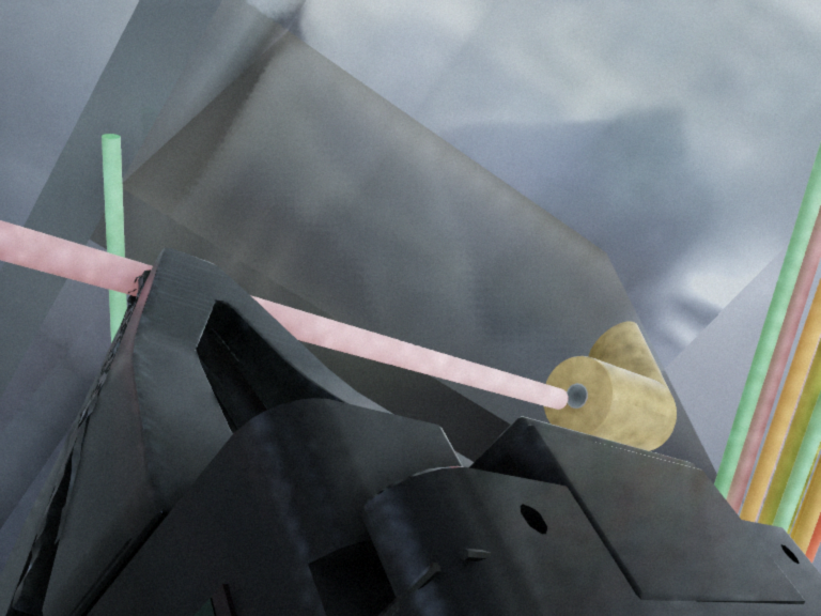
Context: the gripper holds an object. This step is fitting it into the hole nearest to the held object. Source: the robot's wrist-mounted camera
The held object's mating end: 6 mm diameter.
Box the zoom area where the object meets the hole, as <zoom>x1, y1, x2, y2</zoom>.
<zoom>480, 320, 620, 460</zoom>
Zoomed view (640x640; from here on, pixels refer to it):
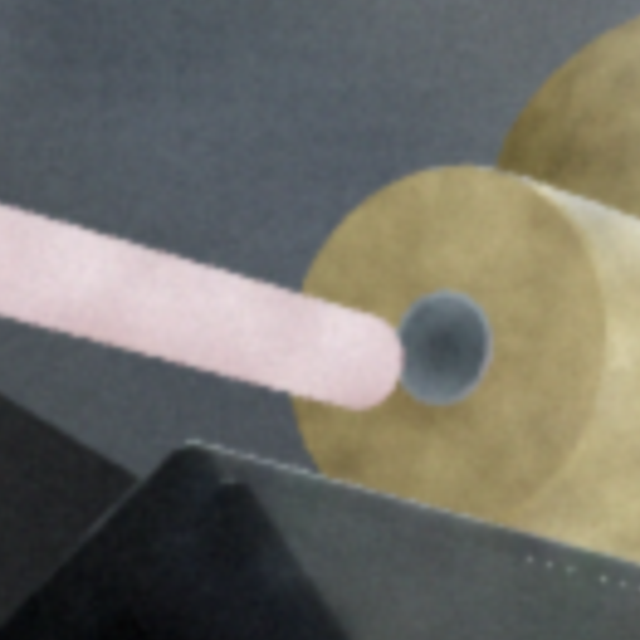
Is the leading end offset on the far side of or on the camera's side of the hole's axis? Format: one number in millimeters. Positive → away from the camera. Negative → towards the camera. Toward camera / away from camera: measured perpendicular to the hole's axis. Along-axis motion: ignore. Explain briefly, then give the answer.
Leading end at (361, 362), hole at (441, 347)
Gap along the axis ≈ 10.6 mm
Pushed straight in, it lands at (453, 387)
Its miss has a component of 21.3 px towards the camera
Scale that way ≈ 13.3 px/mm
Offset = 21.3 / 13.3 = 1.6 mm
Final answer: -1.6
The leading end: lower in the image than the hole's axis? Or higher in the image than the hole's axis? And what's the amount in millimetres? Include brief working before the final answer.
Leading end at (361, 362), hole at (441, 347)
Gap along the axis ≈ 10.6 mm
Pushed straight in, it lands at (453, 387)
Its miss has a component of 35.3 px down in the image
Scale that way ≈ 15.55 px/mm
Offset = 35.3 / 15.55 = 2.3 mm
Final answer: 2.3 mm lower
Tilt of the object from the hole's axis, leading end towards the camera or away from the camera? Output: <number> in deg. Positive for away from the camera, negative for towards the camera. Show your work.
If it were straight, the object would be seen about 35° from end-on
It's seen about 35° from end-on
Its rear end leans 35 - 35 = 0°
Final answer: 0
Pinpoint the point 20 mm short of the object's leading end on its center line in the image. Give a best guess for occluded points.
(170, 308)
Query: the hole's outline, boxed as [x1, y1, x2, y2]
[398, 297, 486, 398]
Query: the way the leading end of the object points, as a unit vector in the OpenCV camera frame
[0.68, 0.24, 0.69]
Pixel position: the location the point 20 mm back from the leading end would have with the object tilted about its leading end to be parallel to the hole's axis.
(170, 309)
